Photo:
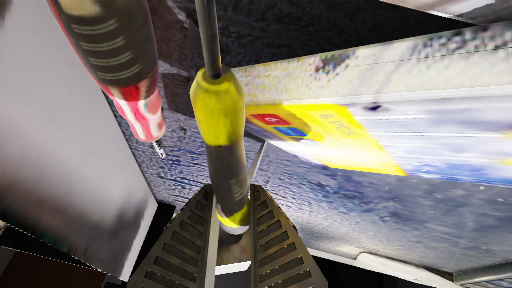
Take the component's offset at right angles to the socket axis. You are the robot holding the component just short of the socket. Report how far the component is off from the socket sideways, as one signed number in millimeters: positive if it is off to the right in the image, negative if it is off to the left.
+3.6 mm
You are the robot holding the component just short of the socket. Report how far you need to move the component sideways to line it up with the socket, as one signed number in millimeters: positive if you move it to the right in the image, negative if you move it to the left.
-3.6 mm
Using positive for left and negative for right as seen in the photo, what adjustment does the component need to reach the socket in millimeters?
+3.6 mm
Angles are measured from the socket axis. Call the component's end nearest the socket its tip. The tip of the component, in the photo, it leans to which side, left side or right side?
right
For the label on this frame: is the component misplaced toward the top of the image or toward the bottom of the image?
Top
